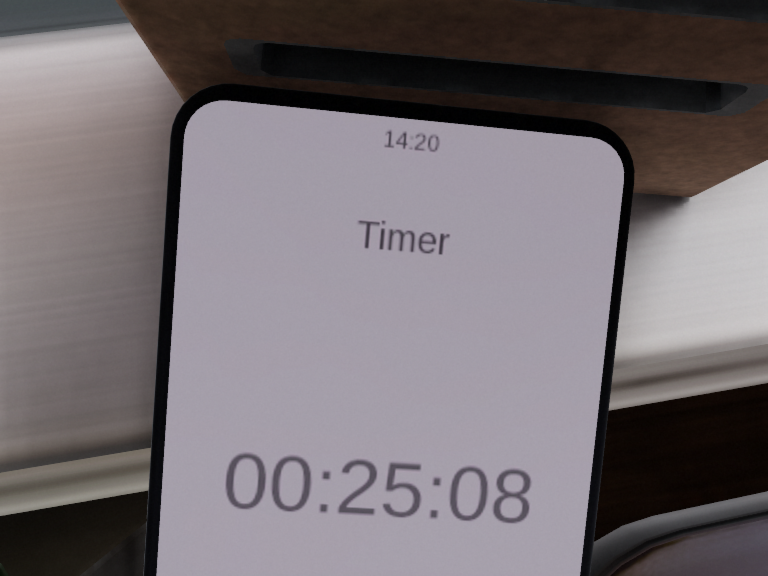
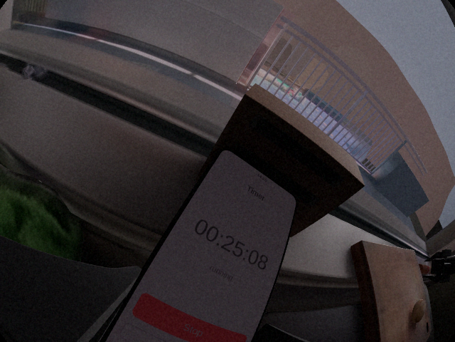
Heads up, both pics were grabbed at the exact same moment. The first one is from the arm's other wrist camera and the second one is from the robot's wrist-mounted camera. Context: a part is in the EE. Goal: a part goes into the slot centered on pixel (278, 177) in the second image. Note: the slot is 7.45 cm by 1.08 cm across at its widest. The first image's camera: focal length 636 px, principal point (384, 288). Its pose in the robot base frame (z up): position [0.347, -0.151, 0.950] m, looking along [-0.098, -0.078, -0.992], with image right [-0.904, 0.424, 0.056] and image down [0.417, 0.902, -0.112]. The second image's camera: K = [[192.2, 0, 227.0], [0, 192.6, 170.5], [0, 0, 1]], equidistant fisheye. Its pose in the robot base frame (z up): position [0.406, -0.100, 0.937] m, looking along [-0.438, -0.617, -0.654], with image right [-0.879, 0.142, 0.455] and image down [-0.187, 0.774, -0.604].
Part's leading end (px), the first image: (411, 106)
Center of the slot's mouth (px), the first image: (497, 79)
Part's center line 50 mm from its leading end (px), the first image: (384, 412)
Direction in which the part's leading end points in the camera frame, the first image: [0.09, -0.99, -0.07]
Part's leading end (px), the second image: (260, 174)
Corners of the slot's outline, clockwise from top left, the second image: (241, 145), (317, 197), (308, 204), (234, 155)
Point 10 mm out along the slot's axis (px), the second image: (276, 185)
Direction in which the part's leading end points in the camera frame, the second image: [0.39, -0.68, 0.62]
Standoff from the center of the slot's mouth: 3.7 mm
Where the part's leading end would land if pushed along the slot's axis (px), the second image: (261, 171)
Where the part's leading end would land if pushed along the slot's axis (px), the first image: (413, 83)

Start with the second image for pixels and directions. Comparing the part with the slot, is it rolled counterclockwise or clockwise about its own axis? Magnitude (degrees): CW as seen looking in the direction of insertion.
Clockwise, 3°

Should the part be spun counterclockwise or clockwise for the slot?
Counterclockwise

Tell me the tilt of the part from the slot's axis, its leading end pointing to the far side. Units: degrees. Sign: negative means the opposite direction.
-10

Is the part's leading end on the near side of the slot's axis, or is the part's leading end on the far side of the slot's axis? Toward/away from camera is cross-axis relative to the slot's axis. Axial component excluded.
Near side

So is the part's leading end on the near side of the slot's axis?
Yes

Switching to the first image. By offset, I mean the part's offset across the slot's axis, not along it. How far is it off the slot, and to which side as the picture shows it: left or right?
13.3 mm to the left

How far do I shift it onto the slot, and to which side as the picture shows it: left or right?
13.3 mm to the right
